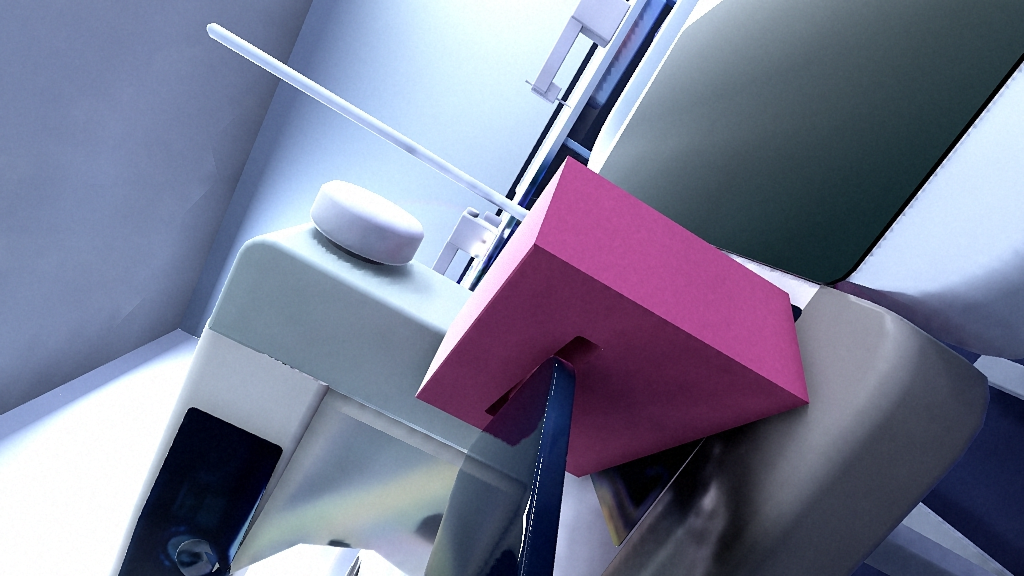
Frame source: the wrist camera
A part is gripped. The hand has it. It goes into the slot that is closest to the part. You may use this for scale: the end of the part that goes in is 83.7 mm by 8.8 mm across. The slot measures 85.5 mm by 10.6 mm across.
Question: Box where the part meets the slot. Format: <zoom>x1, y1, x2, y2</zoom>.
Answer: <zoom>420, 246, 750, 576</zoom>
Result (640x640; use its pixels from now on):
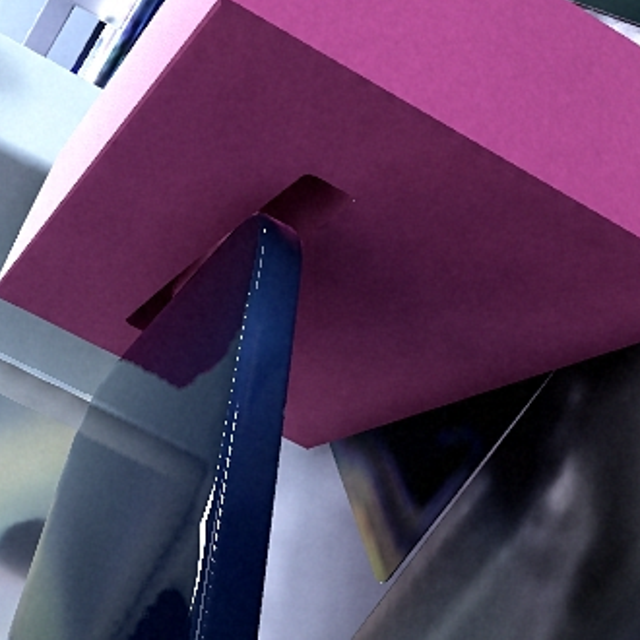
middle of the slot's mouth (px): [217, 271]
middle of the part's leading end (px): [182, 311]
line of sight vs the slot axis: 62°
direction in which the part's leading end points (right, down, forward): [0.20, -0.58, 0.79]
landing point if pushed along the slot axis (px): [195, 271]
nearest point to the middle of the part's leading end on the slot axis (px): [206, 311]
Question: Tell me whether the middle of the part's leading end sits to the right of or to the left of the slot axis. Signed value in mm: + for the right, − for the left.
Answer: -4.5
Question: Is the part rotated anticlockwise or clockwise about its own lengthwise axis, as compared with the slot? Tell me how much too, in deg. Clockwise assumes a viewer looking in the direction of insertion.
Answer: anticlockwise, 1°
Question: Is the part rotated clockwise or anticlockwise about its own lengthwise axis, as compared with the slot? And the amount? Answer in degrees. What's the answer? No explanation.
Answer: anticlockwise, 1°
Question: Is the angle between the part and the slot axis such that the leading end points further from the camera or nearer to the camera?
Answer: further
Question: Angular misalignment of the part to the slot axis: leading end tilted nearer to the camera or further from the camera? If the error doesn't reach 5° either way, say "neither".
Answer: further
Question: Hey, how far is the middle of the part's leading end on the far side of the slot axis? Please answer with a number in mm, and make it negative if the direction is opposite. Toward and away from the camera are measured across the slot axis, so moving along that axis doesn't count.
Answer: 3.2
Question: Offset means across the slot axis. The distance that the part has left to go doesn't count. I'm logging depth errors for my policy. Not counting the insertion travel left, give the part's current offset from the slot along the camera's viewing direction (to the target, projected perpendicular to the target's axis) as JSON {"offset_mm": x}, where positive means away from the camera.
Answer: {"offset_mm": 3.2}
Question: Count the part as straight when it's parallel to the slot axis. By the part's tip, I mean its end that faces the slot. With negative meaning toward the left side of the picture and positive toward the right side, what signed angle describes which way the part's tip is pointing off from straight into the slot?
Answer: -3°
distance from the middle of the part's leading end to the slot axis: 5.5 mm
